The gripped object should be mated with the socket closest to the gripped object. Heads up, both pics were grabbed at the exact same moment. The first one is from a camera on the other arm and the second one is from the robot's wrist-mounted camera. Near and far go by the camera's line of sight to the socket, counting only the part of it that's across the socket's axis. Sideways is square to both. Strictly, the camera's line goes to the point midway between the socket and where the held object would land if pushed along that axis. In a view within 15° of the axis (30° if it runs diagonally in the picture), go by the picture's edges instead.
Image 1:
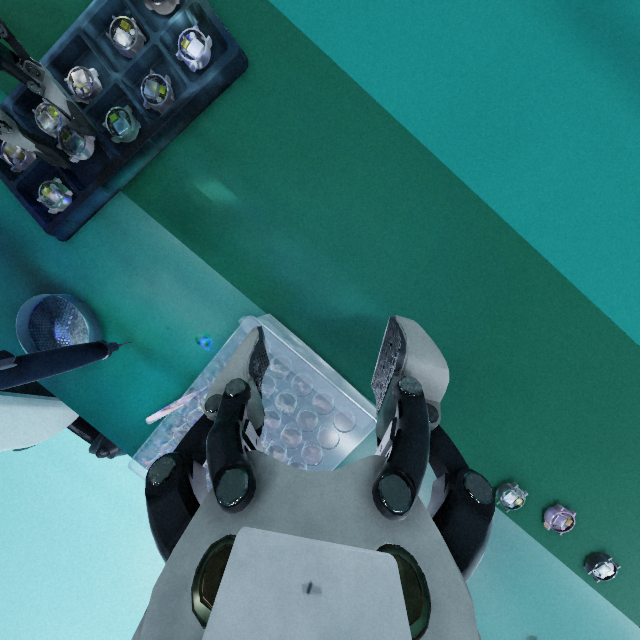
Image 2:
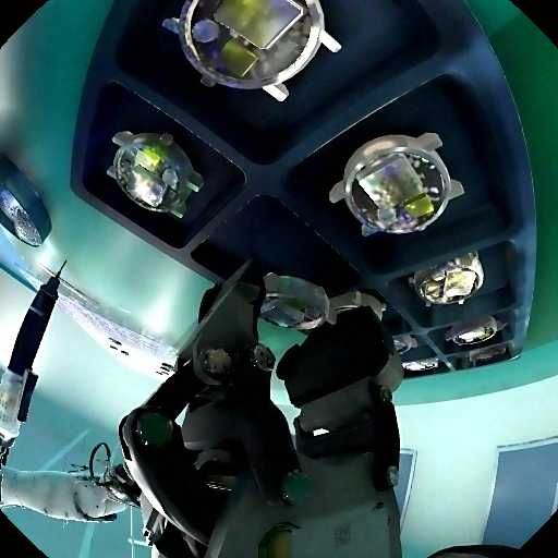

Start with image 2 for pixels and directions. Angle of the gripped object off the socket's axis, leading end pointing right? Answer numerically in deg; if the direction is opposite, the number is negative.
0
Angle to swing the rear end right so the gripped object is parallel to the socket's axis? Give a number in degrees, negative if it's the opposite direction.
0
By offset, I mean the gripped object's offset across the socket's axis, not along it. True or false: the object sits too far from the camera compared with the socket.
True
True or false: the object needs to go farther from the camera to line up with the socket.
False
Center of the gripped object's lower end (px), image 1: (81, 145)
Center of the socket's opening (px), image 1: (80, 156)
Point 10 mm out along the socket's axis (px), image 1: (70, 151)
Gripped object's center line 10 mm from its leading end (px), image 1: (71, 139)
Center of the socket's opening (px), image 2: (271, 267)
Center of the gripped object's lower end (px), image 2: (291, 295)
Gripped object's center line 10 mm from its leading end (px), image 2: (287, 314)
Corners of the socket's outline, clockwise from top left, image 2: (187, 256), (264, 189), (367, 280), (275, 309)
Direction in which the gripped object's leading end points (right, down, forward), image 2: [0.20, -0.82, 0.53]
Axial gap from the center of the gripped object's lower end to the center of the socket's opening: 7 mm
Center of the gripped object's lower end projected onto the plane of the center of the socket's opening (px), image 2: (293, 283)
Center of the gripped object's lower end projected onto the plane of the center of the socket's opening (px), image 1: (88, 149)
